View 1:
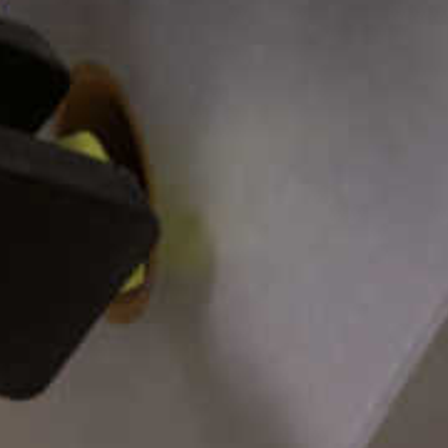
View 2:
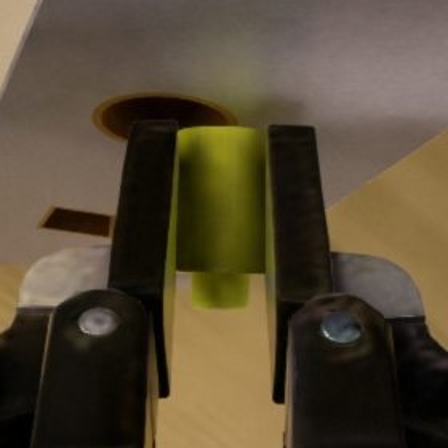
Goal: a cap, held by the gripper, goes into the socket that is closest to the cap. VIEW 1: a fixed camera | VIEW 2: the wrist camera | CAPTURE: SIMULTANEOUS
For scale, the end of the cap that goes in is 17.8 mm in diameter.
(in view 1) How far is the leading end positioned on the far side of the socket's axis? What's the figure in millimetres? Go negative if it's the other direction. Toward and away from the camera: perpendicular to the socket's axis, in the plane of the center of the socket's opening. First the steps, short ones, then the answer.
View 1: leading end at [111, 207], socket at [103, 193]
View 2: leading end at [223, 132], socket at [165, 123]
Let g be the gap along the axis, d the offset away from view 1's camera, and s the offset downward in view 1
s ≈ 1.4 mm
In view 1 it looks -0.5 mm out along the axis: 0.93 g + 0.36 d = -0.5
In view 2 it looks 9.5 mm across the axis (right is positive): -0.69 d + 0.72 s = 9.5
Solving: g = 4.2 mm, d = -12.3 mm
Answer: -12.3

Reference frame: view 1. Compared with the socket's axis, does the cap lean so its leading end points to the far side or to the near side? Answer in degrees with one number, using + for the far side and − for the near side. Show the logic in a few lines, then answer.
If it were straight, the cap would be seen about 69° from end-on
It's seen about 77° from end-on
Its tail end leans 77 - 69 = 8° to the far side, so its leading end points to the near side
Answer: -8

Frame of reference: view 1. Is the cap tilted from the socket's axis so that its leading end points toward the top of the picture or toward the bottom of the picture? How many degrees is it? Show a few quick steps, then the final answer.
Leading end at [111, 207]
10 mm back along its center line: [8, 246]
If it were straight, that would be at [7, 224]
The difference has a component of 22.4 px toward the bottom of the picture
At about 11.19 px/mm, that's 22.4 / 11.19 = 2.0 mm
Its tail end leans asin(2.0 / 10) = 12° that way, so its leading end points toward the top of the picture
Answer: up, 12 degrees
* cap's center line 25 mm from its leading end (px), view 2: [221, 290]
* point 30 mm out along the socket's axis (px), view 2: [153, 297]
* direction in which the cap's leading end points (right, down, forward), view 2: [0.02, -0.98, 0.17]
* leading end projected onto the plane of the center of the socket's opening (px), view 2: [224, 108]
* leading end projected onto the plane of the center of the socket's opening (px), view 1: [155, 201]
